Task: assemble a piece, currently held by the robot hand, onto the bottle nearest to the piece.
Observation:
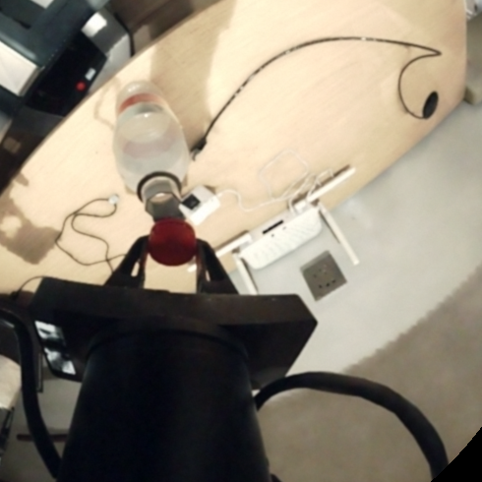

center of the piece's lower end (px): (172, 234)
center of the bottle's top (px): (162, 205)
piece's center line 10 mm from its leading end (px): (172, 246)
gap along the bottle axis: 16.6 mm
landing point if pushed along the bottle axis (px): (168, 216)
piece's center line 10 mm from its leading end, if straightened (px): (175, 246)
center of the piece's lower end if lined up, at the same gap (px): (166, 223)
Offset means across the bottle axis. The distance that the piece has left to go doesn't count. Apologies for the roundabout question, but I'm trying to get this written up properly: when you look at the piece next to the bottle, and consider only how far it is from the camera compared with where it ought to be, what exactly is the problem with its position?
It's too far from the camera
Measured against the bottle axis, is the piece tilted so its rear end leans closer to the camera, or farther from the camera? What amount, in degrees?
4 deg closer
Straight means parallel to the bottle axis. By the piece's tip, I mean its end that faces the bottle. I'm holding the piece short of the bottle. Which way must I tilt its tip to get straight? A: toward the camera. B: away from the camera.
A
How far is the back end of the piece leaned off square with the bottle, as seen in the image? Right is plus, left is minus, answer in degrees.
-12°
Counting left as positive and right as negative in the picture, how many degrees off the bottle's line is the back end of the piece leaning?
12°
